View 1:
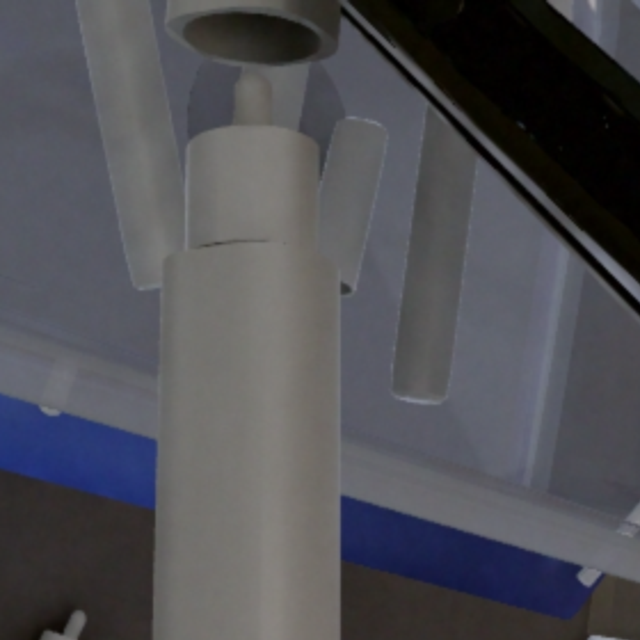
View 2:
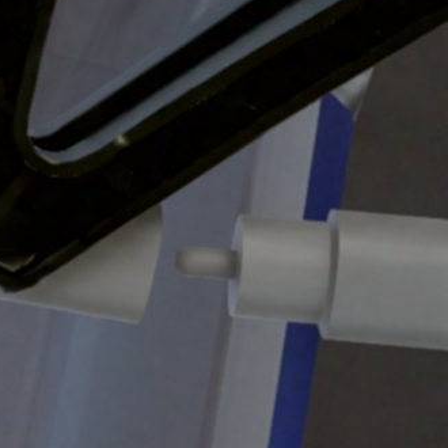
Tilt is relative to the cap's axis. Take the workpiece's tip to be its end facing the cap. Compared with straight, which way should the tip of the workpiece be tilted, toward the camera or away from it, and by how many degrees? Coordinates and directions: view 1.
Toward the camera, 6°

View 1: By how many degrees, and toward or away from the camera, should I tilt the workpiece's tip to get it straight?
6 degrees, toward the camera.

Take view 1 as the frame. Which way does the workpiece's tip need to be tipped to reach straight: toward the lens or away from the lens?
Toward the lens, by 6°.

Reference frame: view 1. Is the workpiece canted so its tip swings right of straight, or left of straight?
Left

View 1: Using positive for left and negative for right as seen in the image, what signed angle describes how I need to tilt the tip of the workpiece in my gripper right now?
-4°

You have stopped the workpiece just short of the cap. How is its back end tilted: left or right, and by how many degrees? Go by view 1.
Right, 4°
